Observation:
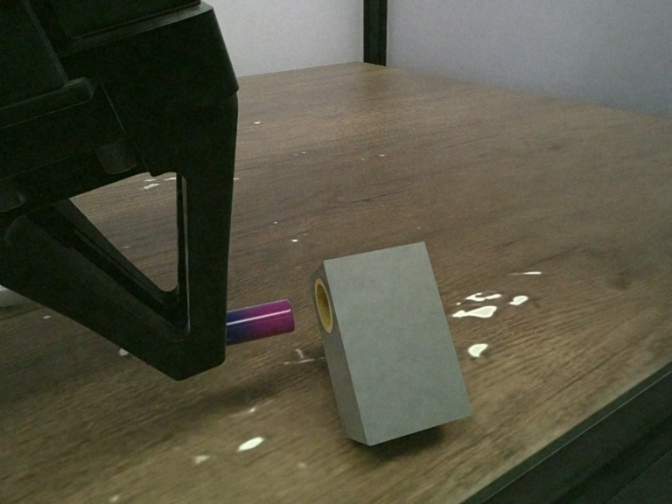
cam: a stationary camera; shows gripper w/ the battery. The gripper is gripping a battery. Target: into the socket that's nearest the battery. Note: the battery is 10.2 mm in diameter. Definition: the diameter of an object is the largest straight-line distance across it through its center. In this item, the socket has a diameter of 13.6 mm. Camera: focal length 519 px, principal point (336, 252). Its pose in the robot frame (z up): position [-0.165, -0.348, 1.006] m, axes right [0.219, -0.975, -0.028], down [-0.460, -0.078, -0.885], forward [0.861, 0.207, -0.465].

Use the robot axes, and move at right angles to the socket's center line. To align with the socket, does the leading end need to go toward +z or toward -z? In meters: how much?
+z, 0.0022 m
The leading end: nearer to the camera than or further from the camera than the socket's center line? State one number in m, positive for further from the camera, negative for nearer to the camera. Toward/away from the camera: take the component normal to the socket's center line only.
0.0026
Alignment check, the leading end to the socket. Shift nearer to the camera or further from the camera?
nearer
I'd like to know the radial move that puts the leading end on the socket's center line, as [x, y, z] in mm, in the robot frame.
[-1.4, -0.9, 2.2]
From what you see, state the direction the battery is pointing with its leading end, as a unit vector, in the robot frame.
[0.51, -0.86, 0.01]
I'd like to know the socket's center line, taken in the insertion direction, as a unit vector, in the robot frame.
[0.53, -0.85, 0.00]
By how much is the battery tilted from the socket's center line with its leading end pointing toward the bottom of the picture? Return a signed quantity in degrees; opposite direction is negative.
-0.1
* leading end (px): (291, 315)
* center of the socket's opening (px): (323, 305)
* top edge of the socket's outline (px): (318, 283)
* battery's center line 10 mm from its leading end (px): (259, 322)
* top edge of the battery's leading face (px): (288, 298)
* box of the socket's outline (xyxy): [316, 283, 330, 327]
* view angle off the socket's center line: 76.4°
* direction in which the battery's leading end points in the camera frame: [0.95, -0.18, 0.25]
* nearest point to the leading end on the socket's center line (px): (292, 312)
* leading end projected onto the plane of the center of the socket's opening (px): (322, 308)
